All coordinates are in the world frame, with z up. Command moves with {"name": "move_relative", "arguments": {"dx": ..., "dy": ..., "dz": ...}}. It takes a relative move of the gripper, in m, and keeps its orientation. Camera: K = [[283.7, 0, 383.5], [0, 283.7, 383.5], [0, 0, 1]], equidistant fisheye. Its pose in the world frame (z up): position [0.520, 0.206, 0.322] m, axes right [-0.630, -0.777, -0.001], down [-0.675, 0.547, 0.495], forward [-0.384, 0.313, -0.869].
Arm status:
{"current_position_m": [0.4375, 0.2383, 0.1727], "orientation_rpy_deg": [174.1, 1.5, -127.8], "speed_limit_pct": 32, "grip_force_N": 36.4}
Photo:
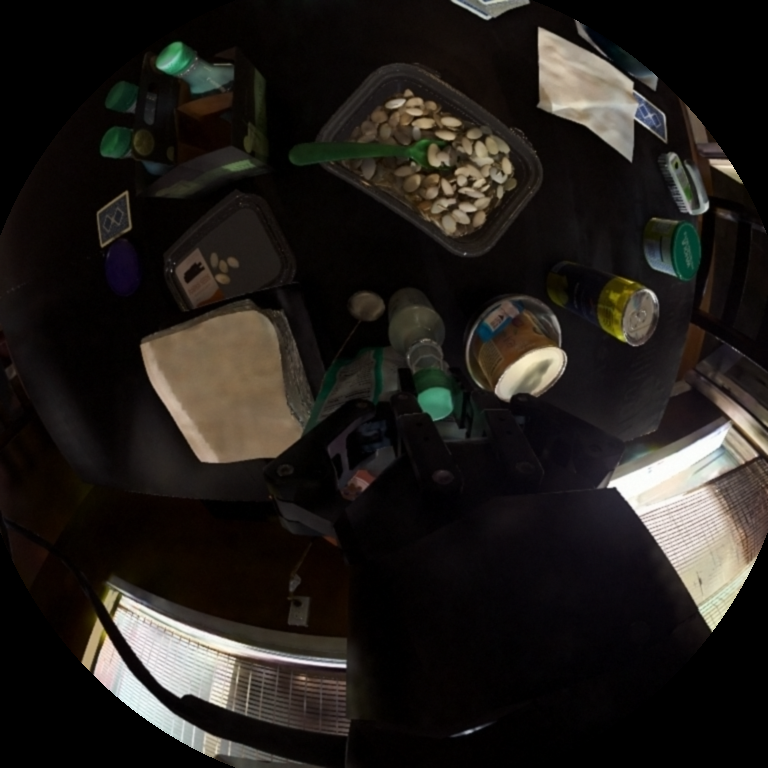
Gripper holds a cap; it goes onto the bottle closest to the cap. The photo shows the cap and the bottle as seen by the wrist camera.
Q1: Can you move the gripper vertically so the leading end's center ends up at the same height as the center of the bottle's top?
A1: {"name": "move_relative", "arguments": {"dx": 0.0000, "dy": 0.0000, "dz": -0.0148}}
